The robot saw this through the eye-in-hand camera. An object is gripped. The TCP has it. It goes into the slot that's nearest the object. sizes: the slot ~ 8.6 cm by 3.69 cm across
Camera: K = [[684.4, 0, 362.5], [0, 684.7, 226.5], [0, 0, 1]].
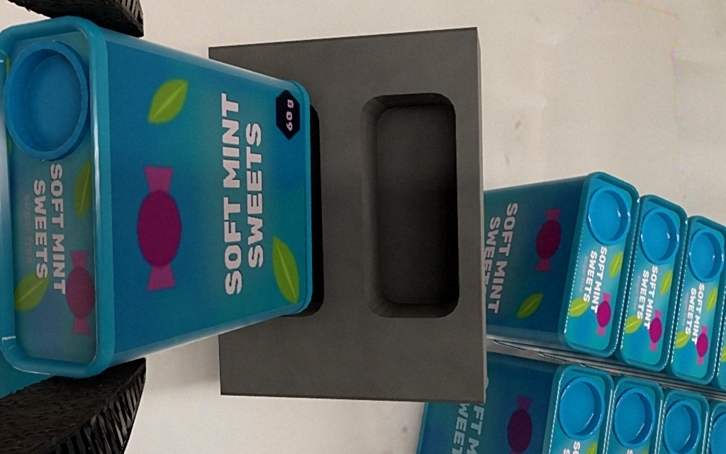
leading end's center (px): (269, 198)
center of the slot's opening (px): (277, 209)
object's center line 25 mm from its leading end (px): (228, 198)
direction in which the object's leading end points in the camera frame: [0.42, -0.04, 0.91]
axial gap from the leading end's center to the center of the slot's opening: 20.1 mm
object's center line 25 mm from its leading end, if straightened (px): (243, 198)
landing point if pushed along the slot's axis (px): (285, 198)
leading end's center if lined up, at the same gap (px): (259, 211)
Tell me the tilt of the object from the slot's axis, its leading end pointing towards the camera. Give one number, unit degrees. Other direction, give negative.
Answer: 13
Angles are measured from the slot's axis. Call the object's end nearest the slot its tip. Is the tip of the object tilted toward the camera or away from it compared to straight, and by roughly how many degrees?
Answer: Toward the camera, 13°
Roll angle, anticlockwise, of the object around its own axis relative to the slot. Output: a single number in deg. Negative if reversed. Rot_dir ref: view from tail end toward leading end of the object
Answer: -1
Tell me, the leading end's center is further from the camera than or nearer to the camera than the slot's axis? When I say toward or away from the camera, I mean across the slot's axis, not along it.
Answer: nearer
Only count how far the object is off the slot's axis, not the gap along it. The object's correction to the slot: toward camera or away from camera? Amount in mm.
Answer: Away from camera, 3.9 mm.
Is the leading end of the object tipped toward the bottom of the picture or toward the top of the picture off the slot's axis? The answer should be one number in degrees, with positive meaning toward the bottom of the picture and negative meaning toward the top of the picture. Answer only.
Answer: 1
